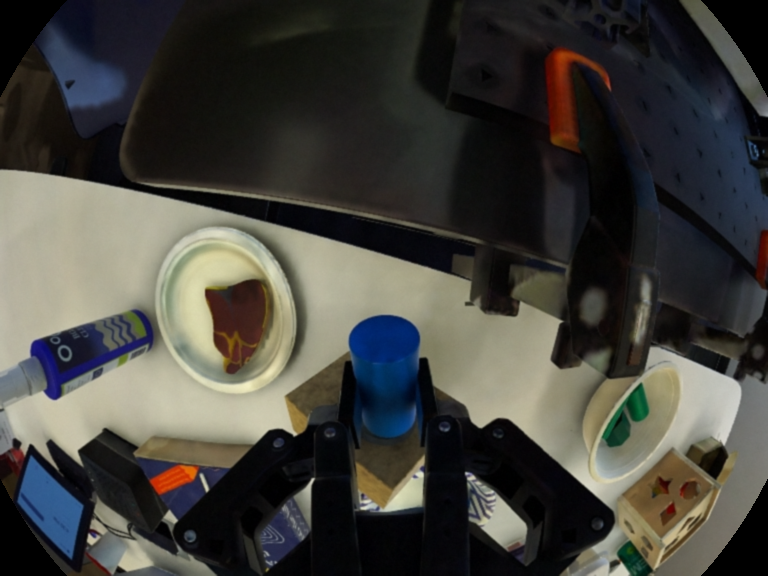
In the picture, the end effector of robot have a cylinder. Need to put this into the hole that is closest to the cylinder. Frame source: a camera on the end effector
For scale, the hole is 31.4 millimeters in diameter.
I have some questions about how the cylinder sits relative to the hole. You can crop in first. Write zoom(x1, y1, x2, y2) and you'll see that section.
zoom(290, 330, 470, 510)
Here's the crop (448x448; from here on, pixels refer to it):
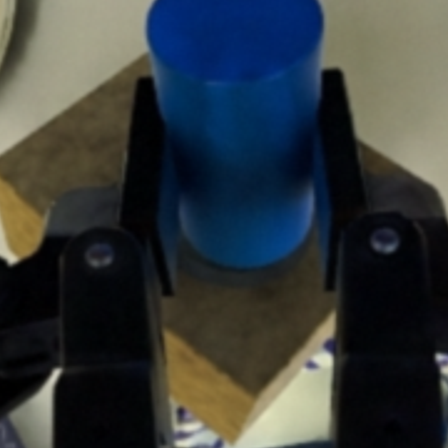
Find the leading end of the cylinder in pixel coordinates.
(246, 212)
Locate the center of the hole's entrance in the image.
(233, 214)
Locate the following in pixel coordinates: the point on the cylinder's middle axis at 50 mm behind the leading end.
(235, 58)
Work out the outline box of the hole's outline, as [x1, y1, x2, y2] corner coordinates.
[166, 160, 298, 272]
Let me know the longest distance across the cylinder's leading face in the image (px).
131 px
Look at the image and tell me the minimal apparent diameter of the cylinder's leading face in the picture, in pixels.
108 px
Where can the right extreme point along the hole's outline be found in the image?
(298, 227)
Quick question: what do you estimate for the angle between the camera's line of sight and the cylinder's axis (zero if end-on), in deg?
31.6°
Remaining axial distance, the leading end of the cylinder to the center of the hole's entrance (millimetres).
10 mm
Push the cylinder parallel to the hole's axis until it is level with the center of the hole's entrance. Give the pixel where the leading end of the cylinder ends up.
(240, 234)
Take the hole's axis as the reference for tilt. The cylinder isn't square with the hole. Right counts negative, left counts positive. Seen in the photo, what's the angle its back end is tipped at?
9.0°
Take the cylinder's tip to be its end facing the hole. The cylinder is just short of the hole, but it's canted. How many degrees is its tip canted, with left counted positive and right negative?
-9.0°
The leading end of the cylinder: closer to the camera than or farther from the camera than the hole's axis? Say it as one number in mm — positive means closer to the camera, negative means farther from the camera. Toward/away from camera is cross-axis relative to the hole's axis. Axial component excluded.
+5
